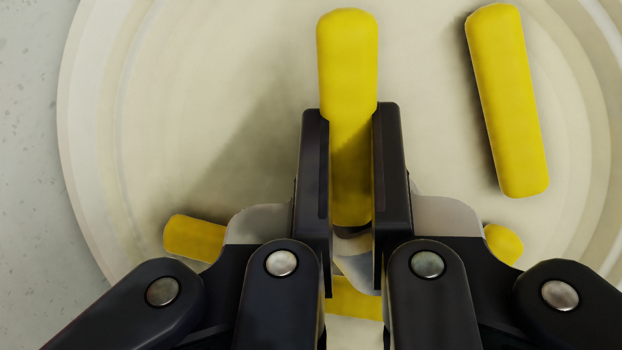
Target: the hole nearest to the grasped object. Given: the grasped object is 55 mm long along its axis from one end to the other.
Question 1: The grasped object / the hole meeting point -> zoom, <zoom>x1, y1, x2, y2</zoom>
<zoom>220, 100, 450, 330</zoom>
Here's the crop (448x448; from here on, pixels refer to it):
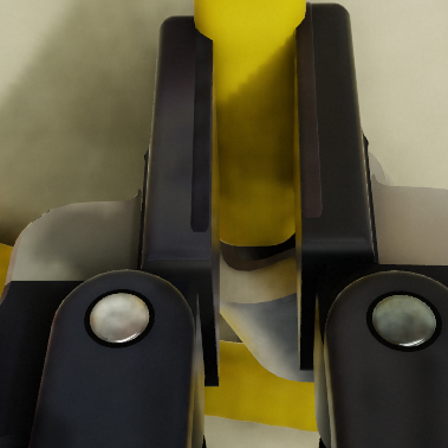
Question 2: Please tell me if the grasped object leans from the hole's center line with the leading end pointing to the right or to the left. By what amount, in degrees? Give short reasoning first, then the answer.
Leading end at (253, 233)
30 mm back along its center line: (250, 39)
If it were straight, that would be at (134, 65)
The difference has a component of 109.3 px to the right
At about 8.58 px/mm, that's 109.3 / 8.58 = 12.7 mm
Its tail end leans asin(12.7 / 30) = 25° that way, so its leading end points to the left
Answer: Left, 25°
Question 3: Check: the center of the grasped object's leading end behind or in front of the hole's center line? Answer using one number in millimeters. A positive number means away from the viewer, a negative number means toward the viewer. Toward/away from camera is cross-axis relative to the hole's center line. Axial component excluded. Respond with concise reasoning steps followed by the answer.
Leading end at (253, 233), hole at (285, 217)
Gap along the axis ≈ 1.7 mm
Pushed straight in, it lands at (259, 241)
Its miss has a component of 5.4 px toward the viewer
Scale that way ≈ 4.46 px/mm
Offset = 5.4 / 4.46 = 1.2 mm
Answer: -1.2
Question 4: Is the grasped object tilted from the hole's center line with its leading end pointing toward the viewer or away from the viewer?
Away
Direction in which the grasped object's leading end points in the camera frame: [0.06, 0.80, 0.60]
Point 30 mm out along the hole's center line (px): (171, 50)
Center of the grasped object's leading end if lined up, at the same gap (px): (279, 208)
